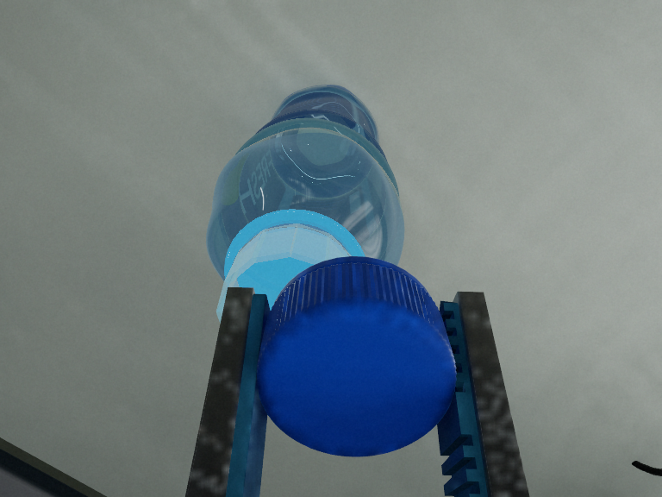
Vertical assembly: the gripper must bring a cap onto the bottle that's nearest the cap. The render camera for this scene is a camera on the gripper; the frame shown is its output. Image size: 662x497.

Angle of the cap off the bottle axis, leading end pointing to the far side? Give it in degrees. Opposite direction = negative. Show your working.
Leading end at (353, 329)
20 mm back along its center line: (355, 388)
If it were straight, that would be at (354, 388)
The difference has a component of 0.3 px to the far side
At about 3.83 px/mm, that's 0.3 / 3.83 = 0.1 mm
Its back end leans asin(0.1 / 20) = 0° that way
Final answer: 0
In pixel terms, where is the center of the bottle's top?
(288, 317)
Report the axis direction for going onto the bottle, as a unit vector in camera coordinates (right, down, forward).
[0.03, -0.43, 0.90]
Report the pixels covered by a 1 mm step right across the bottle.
4.0
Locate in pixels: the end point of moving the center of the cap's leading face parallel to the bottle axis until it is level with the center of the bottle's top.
(353, 321)
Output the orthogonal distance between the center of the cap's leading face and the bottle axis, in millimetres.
16.1
